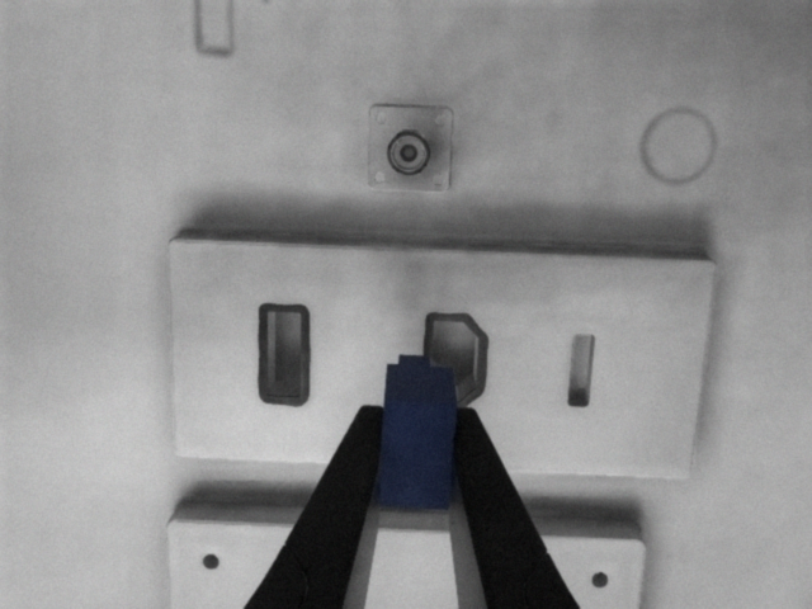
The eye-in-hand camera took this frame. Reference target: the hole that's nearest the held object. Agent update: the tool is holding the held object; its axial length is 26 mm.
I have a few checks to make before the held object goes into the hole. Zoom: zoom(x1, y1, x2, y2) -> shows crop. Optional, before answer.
zoom(300, 300, 510, 510)
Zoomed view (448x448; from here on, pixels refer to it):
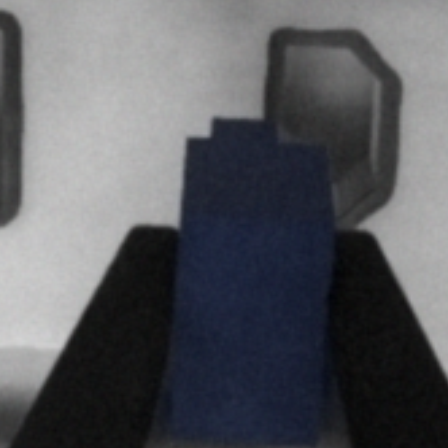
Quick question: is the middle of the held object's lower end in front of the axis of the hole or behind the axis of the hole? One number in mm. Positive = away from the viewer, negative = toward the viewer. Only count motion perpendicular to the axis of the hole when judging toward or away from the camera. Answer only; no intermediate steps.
+1.8
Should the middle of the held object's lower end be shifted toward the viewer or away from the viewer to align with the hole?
toward
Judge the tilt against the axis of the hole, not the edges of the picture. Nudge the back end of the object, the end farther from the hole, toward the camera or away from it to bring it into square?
Toward the camera
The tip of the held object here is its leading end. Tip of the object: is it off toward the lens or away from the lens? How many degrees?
Toward the lens, 5°
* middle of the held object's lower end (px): (250, 198)
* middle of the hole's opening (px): (330, 134)
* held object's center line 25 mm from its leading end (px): (250, 325)
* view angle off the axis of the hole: 18°
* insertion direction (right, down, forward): [0.02, -0.24, 0.97]
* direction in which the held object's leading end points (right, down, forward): [0.01, -0.32, 0.95]
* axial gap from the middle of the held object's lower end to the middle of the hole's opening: 13.2 mm
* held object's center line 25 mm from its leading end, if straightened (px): (247, 302)
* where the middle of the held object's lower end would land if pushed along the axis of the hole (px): (251, 154)
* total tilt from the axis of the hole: 5°
